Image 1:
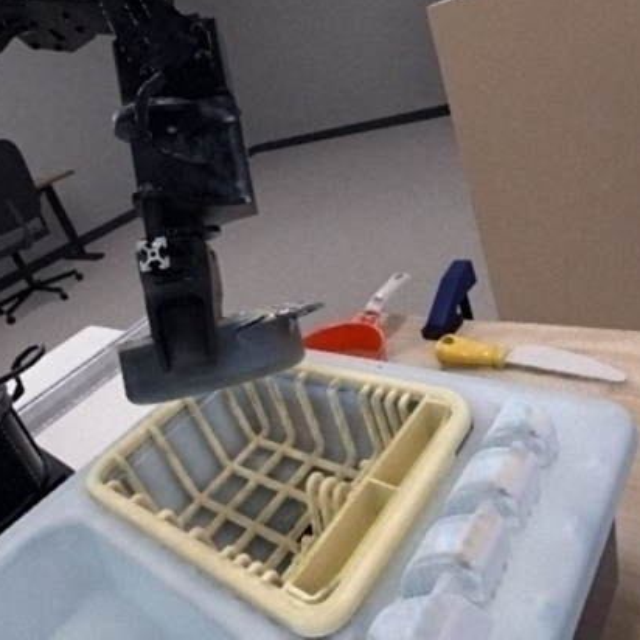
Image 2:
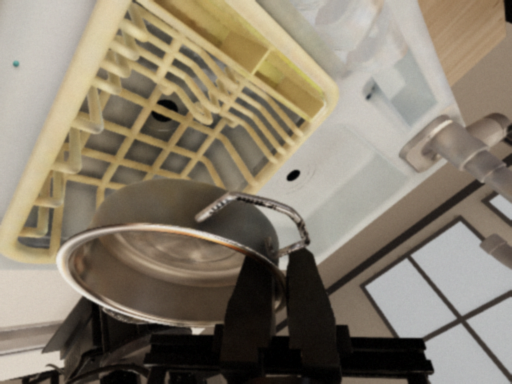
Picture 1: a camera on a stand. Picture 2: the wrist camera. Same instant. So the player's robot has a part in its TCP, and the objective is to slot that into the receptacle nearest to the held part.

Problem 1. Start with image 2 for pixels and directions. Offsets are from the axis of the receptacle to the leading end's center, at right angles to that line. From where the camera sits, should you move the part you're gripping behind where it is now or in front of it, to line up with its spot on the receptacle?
In front
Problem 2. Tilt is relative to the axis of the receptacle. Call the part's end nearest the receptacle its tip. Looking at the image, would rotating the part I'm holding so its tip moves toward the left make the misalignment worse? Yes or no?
No
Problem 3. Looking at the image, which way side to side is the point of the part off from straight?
Right
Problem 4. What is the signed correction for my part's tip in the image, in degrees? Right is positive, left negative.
-27°
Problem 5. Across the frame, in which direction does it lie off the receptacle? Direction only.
left
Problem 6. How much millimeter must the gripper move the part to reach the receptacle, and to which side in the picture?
4.1 mm to the right
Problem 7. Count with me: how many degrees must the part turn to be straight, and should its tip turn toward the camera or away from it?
5 degrees, toward the camera.
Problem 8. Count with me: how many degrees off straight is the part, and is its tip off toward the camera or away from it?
5 degrees, away from the camera.
